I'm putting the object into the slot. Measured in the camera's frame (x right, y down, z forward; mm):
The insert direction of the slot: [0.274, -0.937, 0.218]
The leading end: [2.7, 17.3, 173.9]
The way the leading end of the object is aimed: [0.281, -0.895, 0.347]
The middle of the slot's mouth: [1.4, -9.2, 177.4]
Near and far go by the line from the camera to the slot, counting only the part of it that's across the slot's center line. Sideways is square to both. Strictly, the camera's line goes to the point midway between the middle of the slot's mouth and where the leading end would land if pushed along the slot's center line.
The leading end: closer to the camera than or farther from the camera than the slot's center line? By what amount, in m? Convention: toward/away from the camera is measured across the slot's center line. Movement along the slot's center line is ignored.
Farther, 0.002 m

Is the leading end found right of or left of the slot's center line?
Right

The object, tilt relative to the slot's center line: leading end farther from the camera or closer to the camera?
Farther

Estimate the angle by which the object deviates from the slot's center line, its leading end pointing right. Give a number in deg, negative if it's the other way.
1
